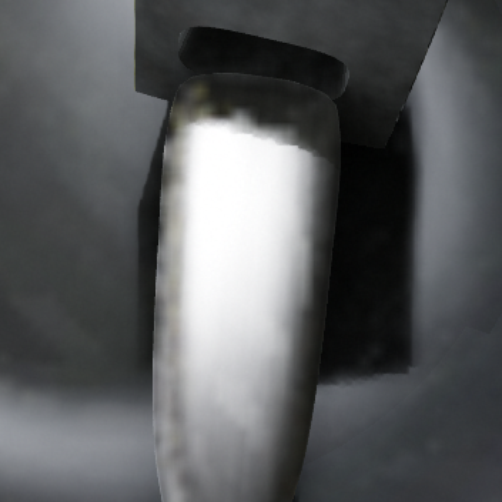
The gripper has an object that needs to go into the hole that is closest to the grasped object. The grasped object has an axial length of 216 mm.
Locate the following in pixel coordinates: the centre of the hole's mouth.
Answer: (261, 66)

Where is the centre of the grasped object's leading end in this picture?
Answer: (258, 81)

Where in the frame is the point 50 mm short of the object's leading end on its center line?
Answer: (228, 448)

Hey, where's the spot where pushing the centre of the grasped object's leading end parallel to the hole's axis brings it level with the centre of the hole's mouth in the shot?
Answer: (259, 77)

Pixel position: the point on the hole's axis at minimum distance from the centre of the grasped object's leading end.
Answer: (260, 69)

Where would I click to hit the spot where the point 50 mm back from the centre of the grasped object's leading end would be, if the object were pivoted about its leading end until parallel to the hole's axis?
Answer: (154, 432)

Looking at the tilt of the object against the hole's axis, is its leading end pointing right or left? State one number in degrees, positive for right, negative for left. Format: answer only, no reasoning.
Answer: -8.1

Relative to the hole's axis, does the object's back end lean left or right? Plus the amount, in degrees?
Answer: Right, 8.1°

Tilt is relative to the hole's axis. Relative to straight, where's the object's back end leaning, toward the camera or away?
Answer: It's leaning away from the camera.

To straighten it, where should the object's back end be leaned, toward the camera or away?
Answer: It should be leaned toward the camera.

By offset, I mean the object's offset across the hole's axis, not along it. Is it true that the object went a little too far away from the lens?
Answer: Yes

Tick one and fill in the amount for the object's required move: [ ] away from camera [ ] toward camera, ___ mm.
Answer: Toward camera, 2 mm
